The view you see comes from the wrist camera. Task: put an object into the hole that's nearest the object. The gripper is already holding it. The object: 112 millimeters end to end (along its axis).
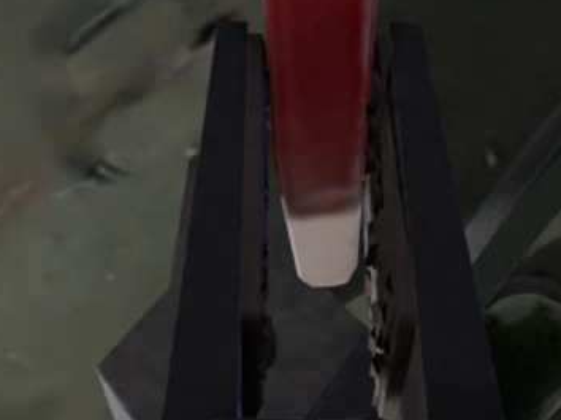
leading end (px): (324, 266)
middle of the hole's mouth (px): (230, 346)
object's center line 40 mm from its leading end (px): (319, 34)
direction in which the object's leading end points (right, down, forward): [0.07, 0.84, 0.53]
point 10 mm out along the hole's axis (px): (217, 300)
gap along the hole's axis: 17 mm
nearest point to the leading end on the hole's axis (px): (207, 265)
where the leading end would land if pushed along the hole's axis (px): (342, 350)
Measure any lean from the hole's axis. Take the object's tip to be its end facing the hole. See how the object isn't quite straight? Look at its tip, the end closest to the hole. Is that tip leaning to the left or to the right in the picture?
Left
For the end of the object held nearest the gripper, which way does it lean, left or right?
right
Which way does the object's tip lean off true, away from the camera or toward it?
Away
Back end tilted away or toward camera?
toward
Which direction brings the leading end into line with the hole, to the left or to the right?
left
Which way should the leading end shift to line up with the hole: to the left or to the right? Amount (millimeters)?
left, 18 mm
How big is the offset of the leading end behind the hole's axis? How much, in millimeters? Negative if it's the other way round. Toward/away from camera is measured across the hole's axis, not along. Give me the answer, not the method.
-8
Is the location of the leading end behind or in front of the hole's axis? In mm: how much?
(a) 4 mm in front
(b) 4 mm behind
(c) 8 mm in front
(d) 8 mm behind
c
